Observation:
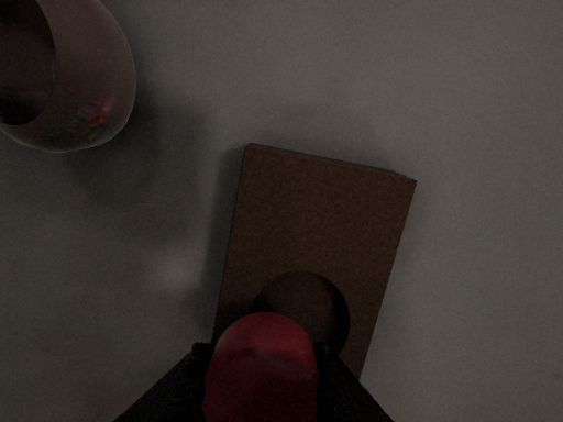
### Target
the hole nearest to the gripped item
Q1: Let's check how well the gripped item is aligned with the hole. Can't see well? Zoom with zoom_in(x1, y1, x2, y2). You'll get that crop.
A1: zoom_in(130, 142, 410, 422)
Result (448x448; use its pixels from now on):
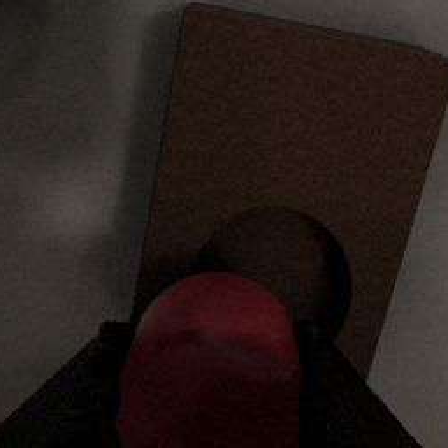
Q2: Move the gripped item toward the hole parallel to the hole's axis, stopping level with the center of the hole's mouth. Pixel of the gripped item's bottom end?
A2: (215, 329)
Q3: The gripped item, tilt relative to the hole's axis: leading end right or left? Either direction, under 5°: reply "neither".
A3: neither
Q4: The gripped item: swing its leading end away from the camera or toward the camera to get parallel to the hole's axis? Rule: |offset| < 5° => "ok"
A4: ok
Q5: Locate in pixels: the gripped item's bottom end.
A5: (213, 367)
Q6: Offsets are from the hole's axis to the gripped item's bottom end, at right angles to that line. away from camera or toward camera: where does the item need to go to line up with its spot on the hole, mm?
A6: toward camera, 6 mm
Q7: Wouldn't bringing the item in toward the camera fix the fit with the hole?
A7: Yes
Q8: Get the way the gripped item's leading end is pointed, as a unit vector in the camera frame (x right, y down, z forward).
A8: [0.00, -0.23, 0.97]
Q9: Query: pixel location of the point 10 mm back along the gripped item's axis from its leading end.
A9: (209, 412)
